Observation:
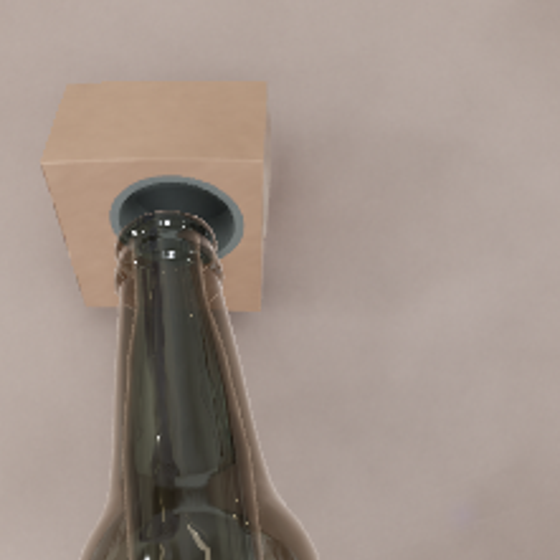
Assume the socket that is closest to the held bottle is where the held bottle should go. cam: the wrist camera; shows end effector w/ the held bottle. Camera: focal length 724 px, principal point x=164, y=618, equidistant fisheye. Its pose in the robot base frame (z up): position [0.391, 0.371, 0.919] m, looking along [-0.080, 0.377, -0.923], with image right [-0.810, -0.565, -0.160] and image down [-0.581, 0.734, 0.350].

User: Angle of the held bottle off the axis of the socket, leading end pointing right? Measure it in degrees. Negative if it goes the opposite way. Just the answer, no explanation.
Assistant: -11

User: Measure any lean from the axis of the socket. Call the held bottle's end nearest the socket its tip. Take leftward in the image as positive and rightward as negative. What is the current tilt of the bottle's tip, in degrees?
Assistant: 11°

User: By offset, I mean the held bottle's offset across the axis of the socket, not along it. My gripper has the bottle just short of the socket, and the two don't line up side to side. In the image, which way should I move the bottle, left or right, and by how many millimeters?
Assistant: Right, 2 mm

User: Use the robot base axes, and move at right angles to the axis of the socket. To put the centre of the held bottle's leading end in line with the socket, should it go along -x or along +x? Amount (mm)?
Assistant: -x, 2 mm

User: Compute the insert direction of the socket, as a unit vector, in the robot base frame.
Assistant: [0.46, -0.69, -0.57]

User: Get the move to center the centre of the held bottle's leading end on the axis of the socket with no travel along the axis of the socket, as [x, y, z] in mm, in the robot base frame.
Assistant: [-1.8, -2.4, 1.5]

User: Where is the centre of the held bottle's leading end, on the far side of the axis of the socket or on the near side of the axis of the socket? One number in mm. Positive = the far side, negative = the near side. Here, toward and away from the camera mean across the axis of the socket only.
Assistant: 2

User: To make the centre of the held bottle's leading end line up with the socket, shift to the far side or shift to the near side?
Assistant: Near side

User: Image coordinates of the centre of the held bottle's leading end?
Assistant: x=164, y=240

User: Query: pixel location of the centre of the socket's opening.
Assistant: x=176, y=223

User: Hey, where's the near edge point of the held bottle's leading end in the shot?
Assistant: x=169, y=207

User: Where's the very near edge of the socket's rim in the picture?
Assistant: x=183, y=182

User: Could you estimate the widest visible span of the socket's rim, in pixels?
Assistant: 117 px

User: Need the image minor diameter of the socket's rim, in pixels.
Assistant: 77 px

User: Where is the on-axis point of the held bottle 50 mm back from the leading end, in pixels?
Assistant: x=181, y=408

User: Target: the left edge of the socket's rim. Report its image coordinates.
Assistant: x=118, y=215

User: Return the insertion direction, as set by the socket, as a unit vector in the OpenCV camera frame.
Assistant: [0.11, -0.97, 0.23]

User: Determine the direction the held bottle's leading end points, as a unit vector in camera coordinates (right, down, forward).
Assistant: [-0.08, -0.98, 0.18]

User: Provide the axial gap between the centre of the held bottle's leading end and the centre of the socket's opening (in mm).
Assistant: 4 mm

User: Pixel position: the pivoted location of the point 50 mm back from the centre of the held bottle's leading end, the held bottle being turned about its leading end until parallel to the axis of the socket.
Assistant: x=139, y=402

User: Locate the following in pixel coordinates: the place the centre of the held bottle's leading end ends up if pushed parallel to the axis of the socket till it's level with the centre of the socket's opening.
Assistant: x=166, y=228

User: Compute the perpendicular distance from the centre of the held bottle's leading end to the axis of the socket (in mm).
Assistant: 3 mm
